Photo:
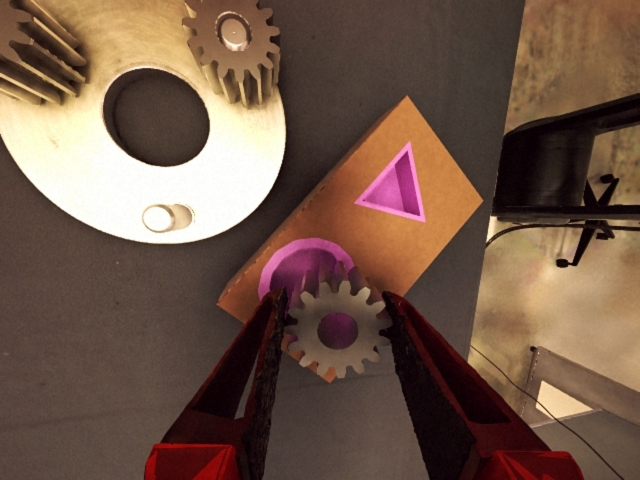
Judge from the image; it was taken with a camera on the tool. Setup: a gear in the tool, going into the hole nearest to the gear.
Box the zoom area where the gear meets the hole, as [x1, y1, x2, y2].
[190, 210, 370, 390]
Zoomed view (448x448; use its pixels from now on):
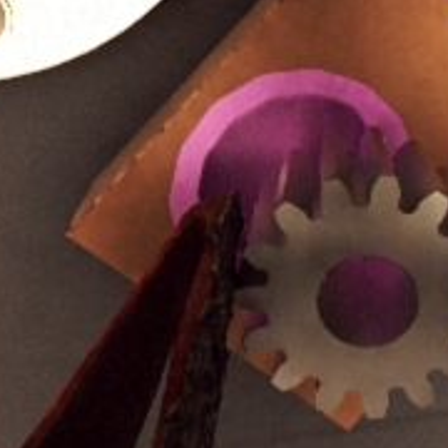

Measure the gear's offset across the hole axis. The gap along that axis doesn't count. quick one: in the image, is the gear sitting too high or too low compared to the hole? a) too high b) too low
b

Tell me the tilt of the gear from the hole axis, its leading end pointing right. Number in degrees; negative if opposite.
14

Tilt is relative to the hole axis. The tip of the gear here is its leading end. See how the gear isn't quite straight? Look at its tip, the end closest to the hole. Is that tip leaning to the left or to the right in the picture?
Right

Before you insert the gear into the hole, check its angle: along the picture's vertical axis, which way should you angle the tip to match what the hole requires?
Down
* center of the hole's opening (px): (301, 194)
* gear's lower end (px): (358, 226)
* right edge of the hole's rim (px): (397, 185)
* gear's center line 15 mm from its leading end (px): (363, 266)
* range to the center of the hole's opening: 12.4 cm
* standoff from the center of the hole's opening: 16.4 mm
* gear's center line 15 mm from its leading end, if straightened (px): (384, 261)
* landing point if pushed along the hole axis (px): (337, 197)
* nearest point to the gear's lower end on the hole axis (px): (317, 222)
